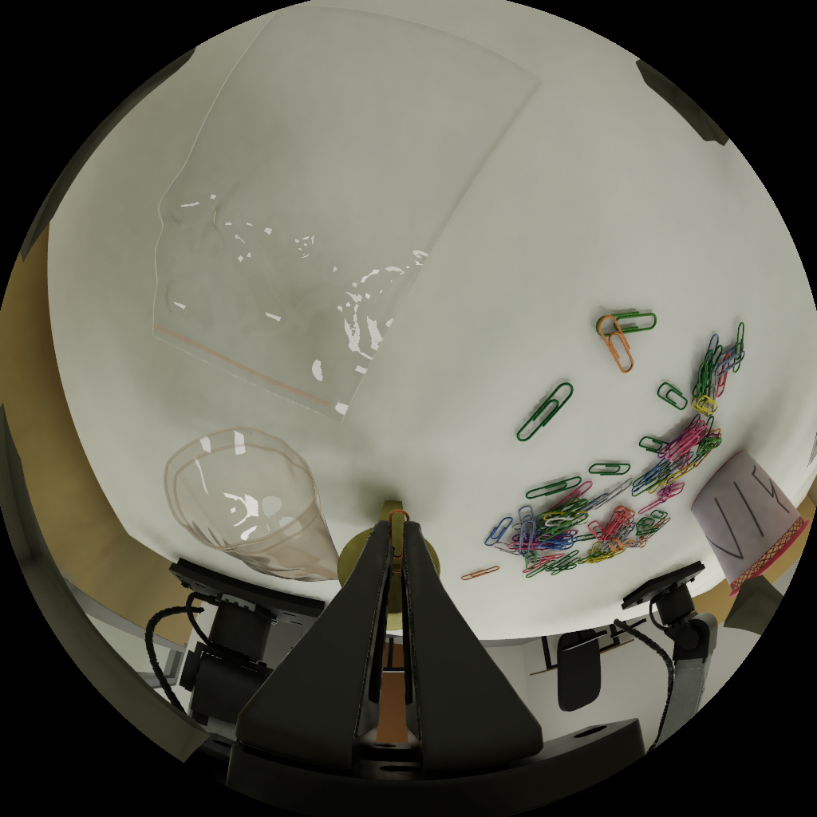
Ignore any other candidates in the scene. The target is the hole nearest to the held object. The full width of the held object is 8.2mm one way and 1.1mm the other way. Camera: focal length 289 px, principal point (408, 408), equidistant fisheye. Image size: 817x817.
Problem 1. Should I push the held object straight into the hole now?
No. Swing the held object's back end 18° to the near side, pivoting on its leading end. Twist it 2° counterclockwise, as seen from its back end. Move the held object 3.1 mm left and 5.1 mm to the far side. Then push it straight in.
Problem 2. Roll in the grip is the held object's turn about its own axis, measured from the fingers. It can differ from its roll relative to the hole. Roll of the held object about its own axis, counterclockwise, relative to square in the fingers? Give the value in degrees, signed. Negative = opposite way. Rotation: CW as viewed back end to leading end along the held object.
-3
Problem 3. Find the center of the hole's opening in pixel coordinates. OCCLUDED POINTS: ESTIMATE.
(388, 566)
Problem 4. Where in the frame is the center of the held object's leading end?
(396, 572)
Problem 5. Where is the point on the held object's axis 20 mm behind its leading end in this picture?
(397, 535)
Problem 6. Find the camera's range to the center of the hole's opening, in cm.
12.5 cm
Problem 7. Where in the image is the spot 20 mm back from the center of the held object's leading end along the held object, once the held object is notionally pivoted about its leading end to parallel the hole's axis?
(396, 548)
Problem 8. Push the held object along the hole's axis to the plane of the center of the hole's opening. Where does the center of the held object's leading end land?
(396, 577)
